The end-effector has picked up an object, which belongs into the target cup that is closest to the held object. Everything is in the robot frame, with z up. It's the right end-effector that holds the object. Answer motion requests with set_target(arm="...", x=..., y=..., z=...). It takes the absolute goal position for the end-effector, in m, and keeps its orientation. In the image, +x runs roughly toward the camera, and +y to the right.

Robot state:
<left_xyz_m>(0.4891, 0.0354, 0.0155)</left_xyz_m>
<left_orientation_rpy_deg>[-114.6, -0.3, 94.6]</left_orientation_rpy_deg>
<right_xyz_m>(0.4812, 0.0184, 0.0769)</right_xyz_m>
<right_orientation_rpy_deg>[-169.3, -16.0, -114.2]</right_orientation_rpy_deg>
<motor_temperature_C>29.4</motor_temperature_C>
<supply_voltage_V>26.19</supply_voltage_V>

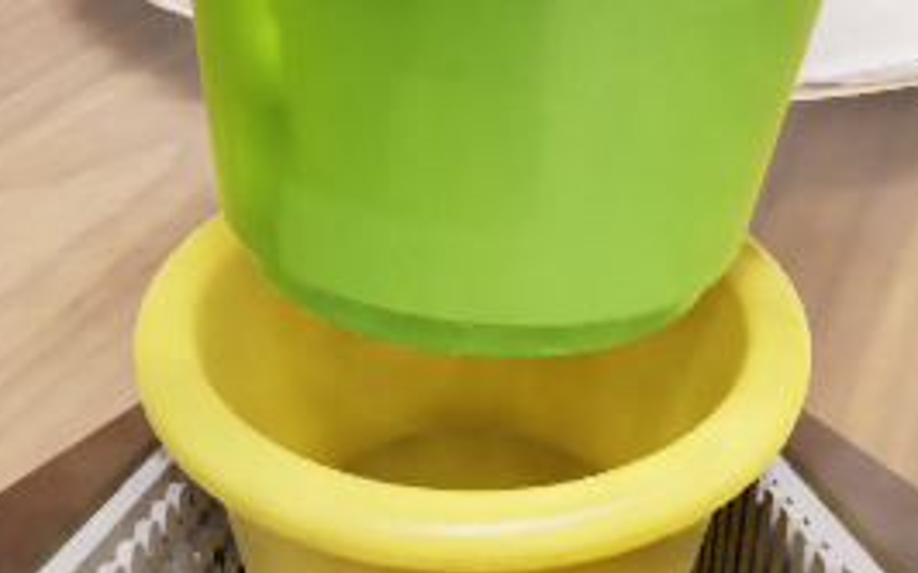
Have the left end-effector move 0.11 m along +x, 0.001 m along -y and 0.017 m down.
set_target(arm="left", x=0.5991, y=0.0344, z=-0.0015)

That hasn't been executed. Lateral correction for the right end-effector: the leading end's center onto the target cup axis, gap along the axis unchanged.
set_target(arm="right", x=0.4819, y=0.0180, z=0.0769)

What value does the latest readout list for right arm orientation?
[-169.3, -16.0, -114.2]
